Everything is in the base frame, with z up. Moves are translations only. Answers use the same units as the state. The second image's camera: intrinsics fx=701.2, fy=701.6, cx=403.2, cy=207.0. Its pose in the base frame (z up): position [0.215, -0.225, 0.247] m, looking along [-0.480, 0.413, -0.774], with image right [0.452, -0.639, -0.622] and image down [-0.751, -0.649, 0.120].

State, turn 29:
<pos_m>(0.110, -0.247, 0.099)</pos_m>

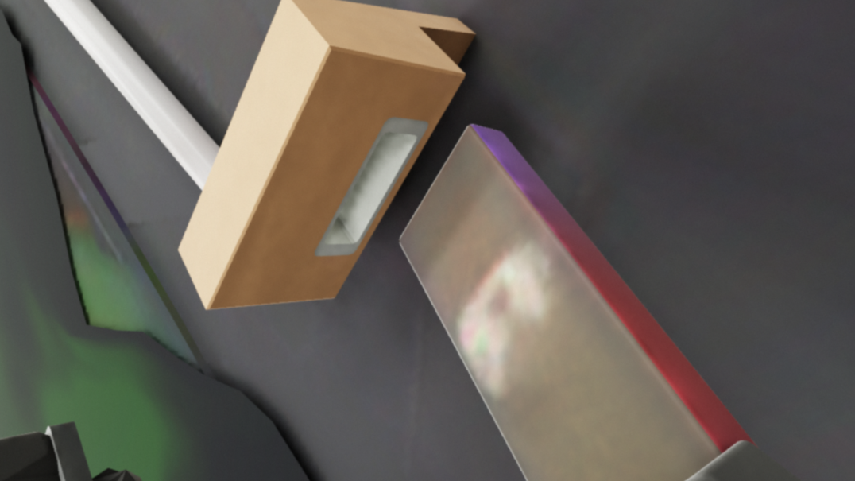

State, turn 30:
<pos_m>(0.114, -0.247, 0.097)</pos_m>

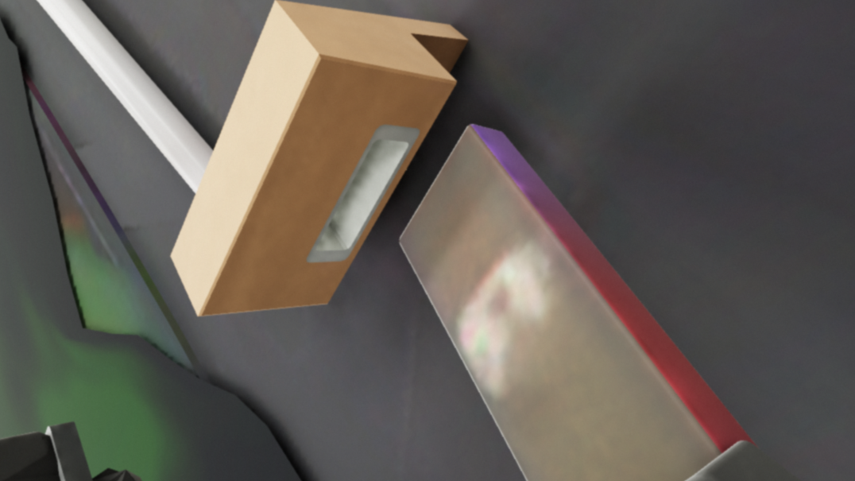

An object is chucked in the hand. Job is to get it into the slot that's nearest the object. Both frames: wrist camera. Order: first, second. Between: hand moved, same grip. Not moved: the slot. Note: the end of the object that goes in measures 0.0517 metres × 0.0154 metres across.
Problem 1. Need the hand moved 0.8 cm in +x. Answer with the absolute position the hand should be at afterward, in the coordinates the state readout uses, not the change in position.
(0.122, -0.247, 0.097)
